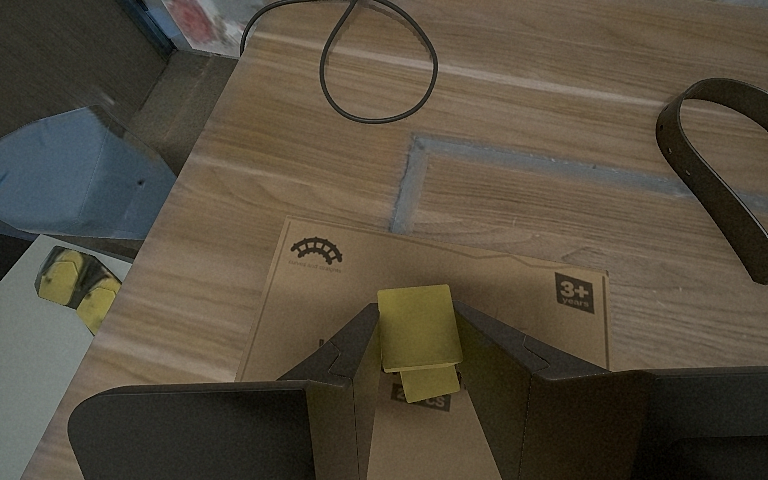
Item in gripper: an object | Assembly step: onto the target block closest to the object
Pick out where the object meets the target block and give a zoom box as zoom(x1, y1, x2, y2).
zoom(320, 240, 520, 440)
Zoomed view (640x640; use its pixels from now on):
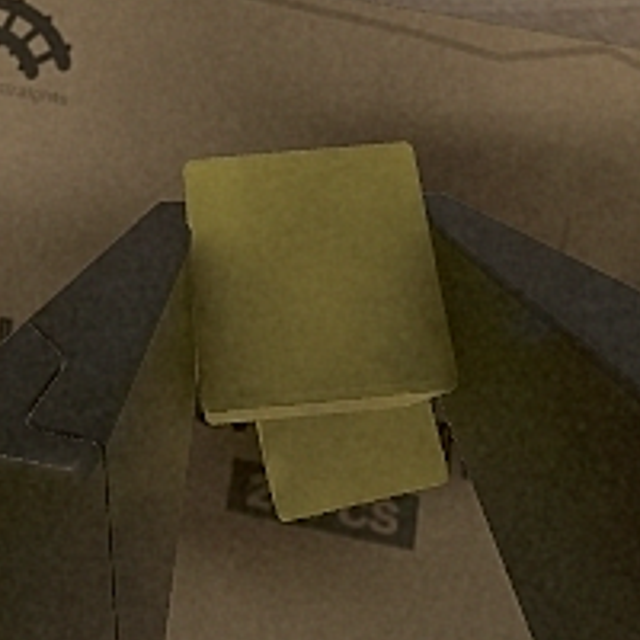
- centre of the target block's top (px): [344, 408]
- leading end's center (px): [296, 306]
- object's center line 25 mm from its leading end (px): [314, 267]
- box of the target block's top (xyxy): [239, 299, 453, 525]
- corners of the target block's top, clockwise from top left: [239, 336], [404, 299], [453, 484], [279, 525]
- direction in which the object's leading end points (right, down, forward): [0.02, 0.47, 0.88]
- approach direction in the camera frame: [0.01, 0.30, 0.95]
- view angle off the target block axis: 10.4°

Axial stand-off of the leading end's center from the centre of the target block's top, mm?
Can't tell exactly from nearly end-on: roughly 14 to 29 mm. A look from the side would settle it.
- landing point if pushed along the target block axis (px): [283, 302]

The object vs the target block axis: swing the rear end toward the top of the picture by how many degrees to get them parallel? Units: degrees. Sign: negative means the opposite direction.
-10.4

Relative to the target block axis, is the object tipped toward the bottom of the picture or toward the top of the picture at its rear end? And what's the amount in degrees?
up, 10.4°

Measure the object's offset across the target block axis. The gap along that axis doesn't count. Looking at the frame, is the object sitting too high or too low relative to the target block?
Too high

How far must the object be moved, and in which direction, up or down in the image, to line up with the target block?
15 mm down

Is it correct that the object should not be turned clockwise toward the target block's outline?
Yes
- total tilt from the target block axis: 10.4°
